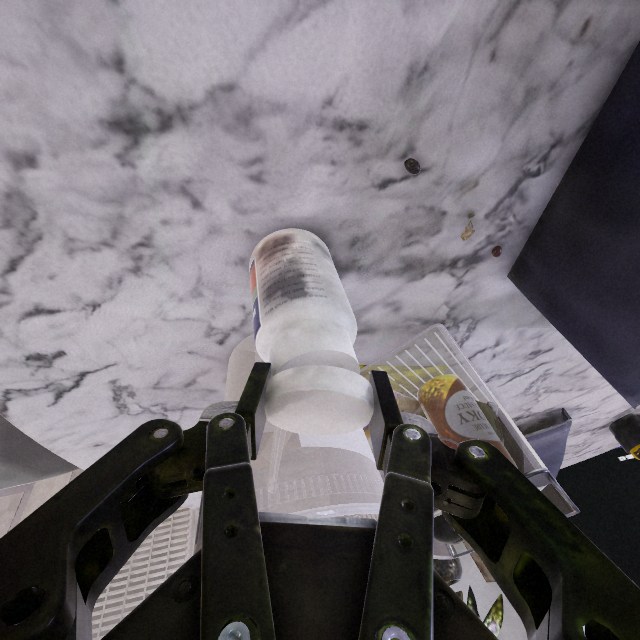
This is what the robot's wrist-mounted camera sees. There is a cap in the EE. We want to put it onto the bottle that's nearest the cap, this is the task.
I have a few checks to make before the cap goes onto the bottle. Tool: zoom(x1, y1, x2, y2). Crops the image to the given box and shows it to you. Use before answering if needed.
zoom(230, 290, 400, 460)
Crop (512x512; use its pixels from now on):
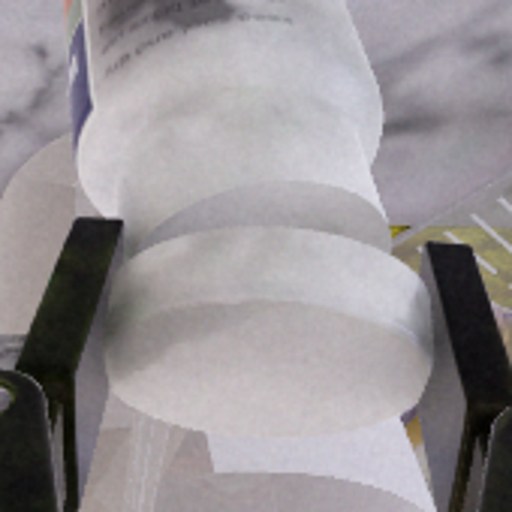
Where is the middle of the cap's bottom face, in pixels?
(268, 309)
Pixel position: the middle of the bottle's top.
(260, 271)
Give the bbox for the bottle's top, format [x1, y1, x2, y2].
[122, 181, 390, 347]
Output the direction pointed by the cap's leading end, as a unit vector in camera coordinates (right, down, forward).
[0.03, -0.77, 0.63]
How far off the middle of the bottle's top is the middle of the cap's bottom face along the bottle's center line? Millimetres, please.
7 mm
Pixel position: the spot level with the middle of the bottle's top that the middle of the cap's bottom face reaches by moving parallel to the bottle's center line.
(259, 269)
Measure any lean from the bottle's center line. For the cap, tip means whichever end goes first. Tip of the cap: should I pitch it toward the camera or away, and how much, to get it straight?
Away, 5°
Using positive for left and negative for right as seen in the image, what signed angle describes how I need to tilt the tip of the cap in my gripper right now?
13°
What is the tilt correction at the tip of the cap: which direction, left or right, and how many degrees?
Left, 13°
